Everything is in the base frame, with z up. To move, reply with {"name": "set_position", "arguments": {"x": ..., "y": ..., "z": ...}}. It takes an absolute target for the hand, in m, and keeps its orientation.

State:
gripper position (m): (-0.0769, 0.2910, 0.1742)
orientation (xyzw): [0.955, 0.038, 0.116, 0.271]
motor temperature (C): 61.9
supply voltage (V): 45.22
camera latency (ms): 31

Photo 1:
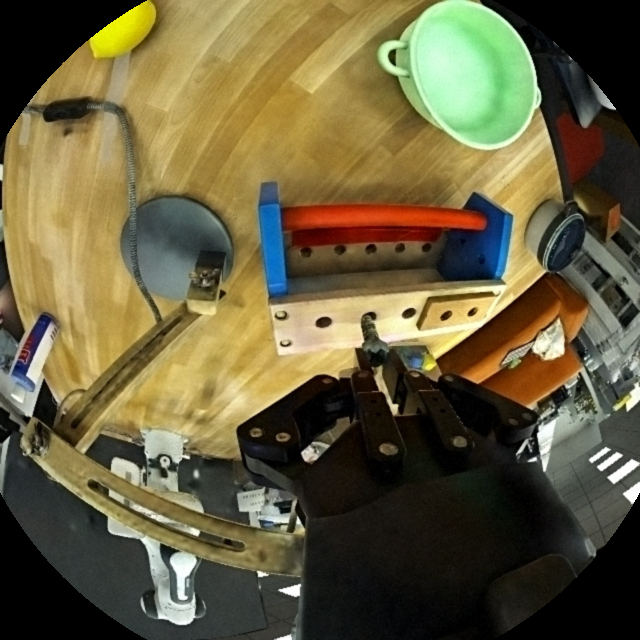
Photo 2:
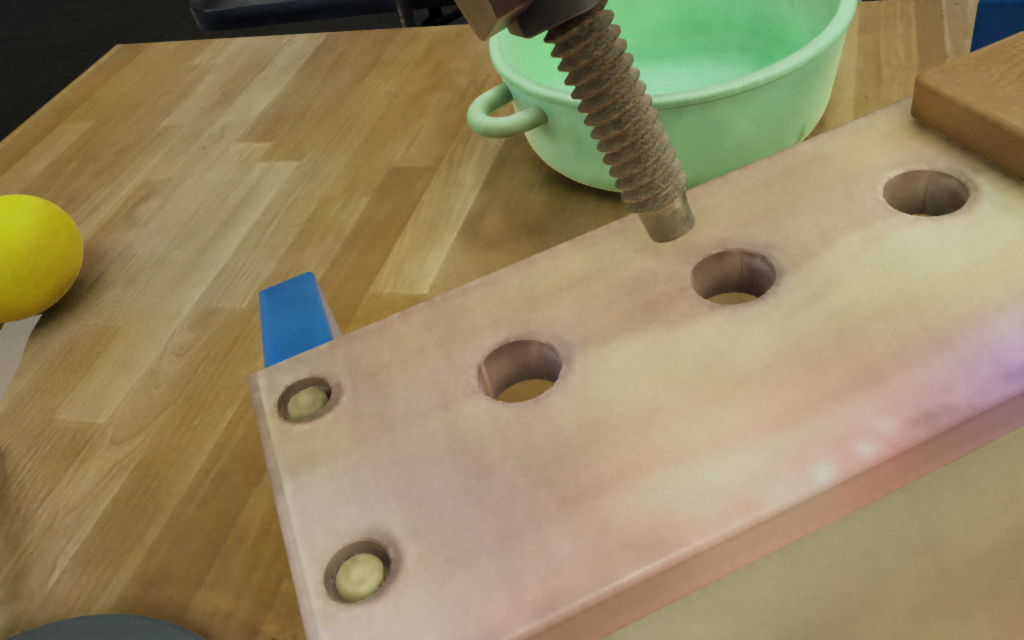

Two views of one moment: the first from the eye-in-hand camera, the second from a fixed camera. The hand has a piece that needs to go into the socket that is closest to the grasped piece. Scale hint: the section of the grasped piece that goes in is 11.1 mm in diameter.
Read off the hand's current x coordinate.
-0.0769
